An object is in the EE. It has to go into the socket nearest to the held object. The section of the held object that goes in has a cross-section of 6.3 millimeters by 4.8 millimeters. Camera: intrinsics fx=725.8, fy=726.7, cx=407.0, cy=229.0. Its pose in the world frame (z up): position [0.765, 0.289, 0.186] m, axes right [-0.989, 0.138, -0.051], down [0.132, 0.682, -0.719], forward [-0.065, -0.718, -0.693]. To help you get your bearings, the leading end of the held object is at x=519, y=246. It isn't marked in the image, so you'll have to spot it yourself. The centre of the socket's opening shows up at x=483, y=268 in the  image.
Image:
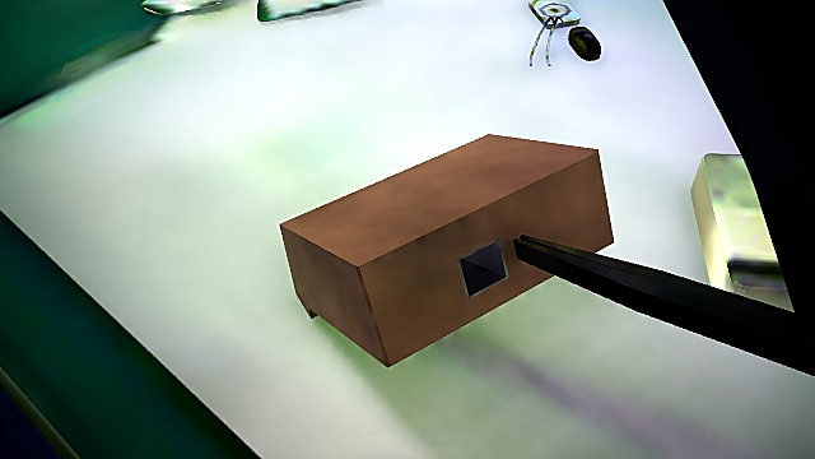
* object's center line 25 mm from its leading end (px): x=600, y=274
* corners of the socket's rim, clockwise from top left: x=459, y=260, x=497, y=240, x=506, y=276, x=469, y=296
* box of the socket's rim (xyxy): [459, 240, 506, 296]
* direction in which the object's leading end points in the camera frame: [-0.50, -0.20, 0.84]
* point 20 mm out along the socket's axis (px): x=542, y=292
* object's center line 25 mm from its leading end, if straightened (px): x=599, y=274
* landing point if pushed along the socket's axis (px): x=515, y=245
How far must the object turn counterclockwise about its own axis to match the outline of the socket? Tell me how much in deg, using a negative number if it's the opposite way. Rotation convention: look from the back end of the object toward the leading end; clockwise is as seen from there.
0
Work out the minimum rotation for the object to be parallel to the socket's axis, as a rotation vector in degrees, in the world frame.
[0, 0, -1]
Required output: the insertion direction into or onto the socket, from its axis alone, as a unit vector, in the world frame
[0.41, -0.81, -0.42]
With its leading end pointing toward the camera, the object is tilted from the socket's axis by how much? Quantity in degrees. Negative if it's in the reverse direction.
1
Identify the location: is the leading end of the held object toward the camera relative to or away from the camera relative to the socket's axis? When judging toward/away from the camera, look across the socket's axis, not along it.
away
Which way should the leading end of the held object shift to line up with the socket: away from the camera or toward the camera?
toward
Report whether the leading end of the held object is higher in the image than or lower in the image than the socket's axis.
higher
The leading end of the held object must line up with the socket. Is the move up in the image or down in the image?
down
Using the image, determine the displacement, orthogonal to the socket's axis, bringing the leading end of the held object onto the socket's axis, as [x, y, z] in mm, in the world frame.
[8.3, 4.8, -1.1]
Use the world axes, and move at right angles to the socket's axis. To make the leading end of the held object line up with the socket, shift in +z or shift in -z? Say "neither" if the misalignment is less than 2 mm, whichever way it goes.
neither
